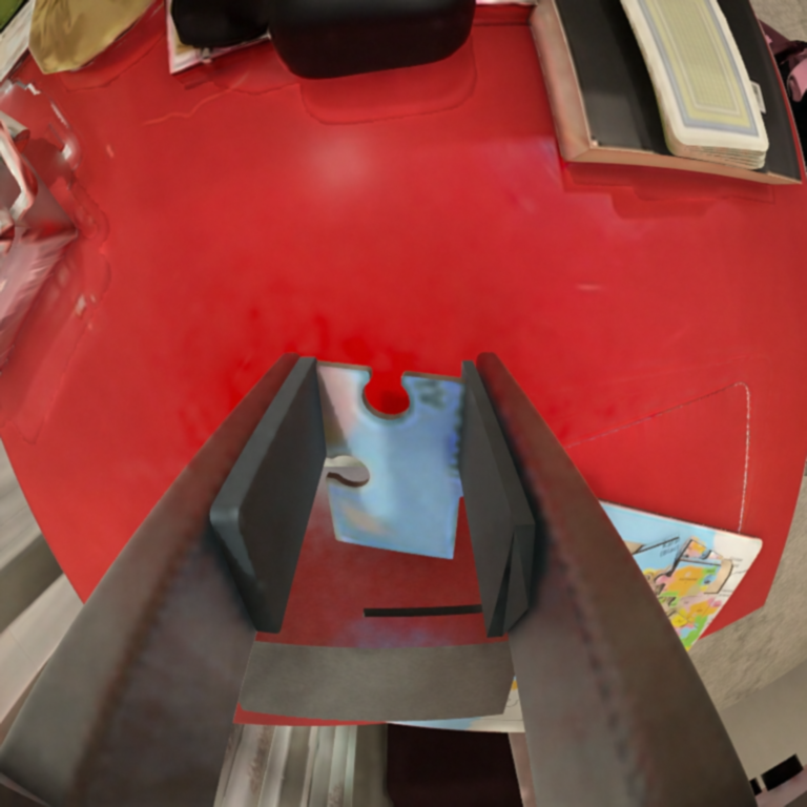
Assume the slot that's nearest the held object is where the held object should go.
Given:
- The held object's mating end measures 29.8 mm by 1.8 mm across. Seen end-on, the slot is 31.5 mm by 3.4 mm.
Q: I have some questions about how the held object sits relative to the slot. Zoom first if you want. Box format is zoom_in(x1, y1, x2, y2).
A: zoom_in(180, 170, 650, 640)
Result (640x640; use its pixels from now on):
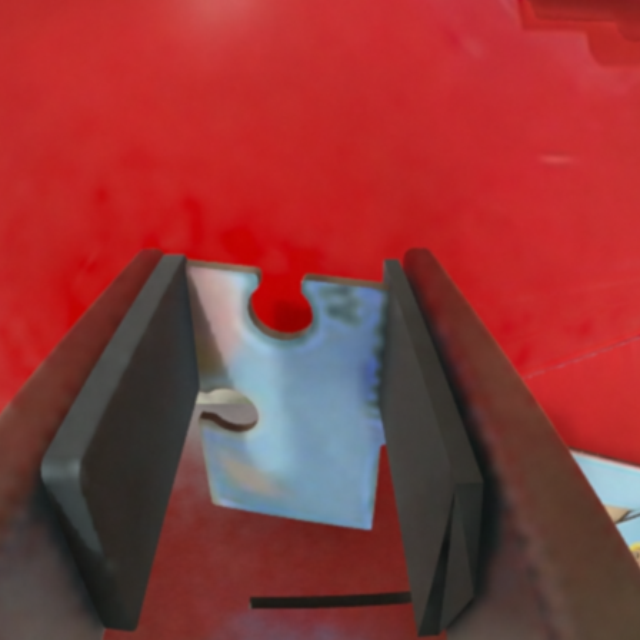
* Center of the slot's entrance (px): (331, 601)
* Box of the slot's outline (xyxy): [248, 591, 413, 608]
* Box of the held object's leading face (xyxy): [212, 496, 368, 534]
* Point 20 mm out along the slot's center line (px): (333, 521)
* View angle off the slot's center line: 45 deg
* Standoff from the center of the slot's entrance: 17 mm
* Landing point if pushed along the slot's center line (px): (291, 584)
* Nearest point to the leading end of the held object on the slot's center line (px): (333, 533)
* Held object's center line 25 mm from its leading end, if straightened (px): (285, 393)

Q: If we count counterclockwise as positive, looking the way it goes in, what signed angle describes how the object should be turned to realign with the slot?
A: 14°

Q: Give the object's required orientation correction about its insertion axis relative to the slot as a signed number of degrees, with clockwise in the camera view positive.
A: -14°

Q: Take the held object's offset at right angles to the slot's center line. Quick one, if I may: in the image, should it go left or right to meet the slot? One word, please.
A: right

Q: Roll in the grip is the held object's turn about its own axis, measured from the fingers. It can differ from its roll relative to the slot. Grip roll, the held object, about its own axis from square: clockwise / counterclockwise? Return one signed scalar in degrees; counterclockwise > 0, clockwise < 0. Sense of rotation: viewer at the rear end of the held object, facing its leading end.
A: -13

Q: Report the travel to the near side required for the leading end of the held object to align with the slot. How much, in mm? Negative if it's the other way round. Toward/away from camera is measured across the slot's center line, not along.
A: 5

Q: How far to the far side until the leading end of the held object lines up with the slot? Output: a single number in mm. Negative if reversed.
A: -5

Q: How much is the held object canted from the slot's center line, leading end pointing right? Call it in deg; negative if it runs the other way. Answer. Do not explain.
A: -1

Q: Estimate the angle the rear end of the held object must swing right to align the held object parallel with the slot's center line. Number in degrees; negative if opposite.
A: -1

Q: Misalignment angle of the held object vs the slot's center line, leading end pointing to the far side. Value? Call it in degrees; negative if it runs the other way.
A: 17

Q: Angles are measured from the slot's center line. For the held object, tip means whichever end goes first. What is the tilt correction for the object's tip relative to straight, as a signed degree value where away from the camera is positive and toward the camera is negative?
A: -17°
